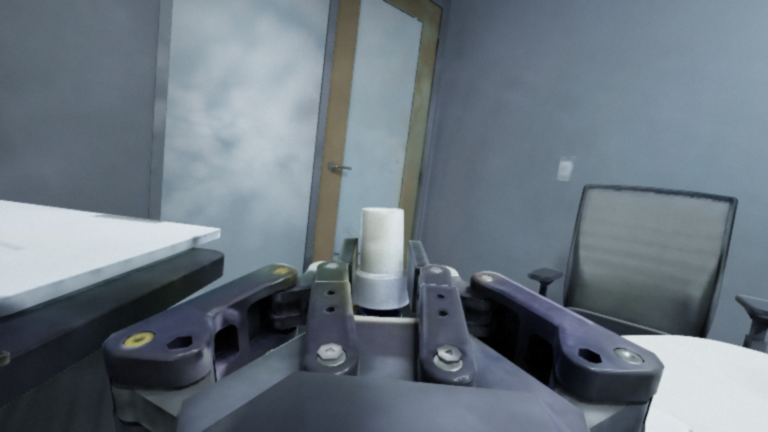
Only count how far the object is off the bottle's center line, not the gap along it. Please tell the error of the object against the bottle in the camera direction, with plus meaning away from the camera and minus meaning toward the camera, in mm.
+4.2 mm
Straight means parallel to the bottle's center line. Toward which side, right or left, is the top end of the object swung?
left
